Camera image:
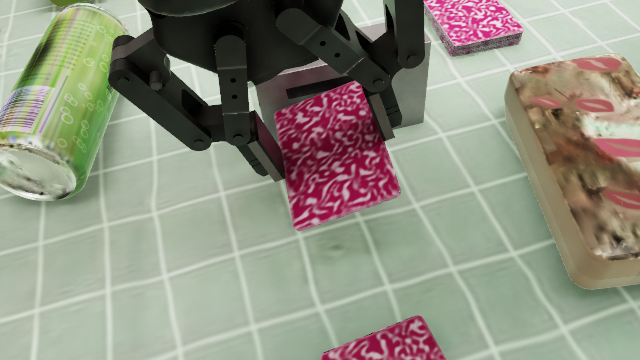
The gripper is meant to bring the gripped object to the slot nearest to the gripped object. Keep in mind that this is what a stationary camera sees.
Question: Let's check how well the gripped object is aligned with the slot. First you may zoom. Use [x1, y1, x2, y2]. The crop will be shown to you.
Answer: [210, 50, 440, 280]
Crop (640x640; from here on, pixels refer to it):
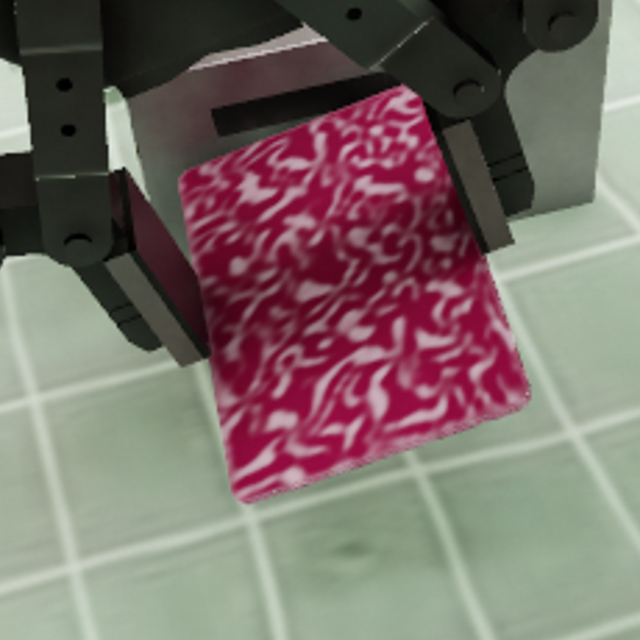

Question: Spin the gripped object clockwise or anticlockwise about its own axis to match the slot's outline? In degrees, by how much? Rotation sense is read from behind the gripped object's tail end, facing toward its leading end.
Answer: Clockwise, 15 degrees

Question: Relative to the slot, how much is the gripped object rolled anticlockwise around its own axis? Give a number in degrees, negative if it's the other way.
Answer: +15

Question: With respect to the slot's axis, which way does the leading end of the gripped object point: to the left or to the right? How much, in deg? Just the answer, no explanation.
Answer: Right, 4 degrees

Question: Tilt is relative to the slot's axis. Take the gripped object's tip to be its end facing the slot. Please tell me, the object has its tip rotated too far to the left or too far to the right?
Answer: Too far to the right.

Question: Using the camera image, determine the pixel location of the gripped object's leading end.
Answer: (300, 125)

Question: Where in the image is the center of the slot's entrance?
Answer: (355, 92)

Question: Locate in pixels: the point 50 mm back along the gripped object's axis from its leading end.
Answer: (344, 296)

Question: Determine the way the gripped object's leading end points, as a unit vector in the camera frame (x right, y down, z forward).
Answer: [-0.17, -0.77, 0.62]

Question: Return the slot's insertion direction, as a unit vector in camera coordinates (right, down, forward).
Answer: [-0.24, -0.73, 0.64]

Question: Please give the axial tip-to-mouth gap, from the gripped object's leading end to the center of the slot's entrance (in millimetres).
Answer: 3.2 mm

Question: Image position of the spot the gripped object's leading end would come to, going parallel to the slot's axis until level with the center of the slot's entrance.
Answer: (297, 116)

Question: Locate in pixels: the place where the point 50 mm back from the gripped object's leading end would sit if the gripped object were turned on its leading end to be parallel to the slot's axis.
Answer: (360, 288)

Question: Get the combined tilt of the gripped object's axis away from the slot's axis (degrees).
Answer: 4 degrees
